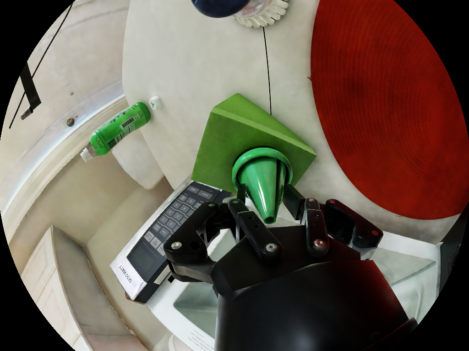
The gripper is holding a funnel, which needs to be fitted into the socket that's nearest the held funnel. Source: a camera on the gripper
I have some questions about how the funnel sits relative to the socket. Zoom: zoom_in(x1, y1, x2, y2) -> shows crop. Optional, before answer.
zoom_in(190, 100, 350, 260)
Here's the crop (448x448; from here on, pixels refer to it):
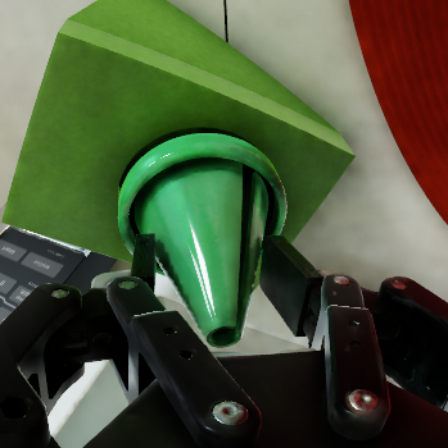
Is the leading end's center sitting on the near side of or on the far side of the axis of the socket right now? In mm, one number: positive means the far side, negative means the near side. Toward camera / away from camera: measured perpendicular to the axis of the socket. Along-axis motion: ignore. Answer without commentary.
-3.2
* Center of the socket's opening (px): [197, 198]
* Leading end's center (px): [201, 206]
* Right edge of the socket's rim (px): [275, 186]
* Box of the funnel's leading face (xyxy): [118, 132, 281, 266]
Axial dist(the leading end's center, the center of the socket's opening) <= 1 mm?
No
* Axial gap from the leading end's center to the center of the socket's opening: 10.6 mm
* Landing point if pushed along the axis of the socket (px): [199, 192]
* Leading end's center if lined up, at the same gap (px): [199, 212]
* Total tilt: 1 degree
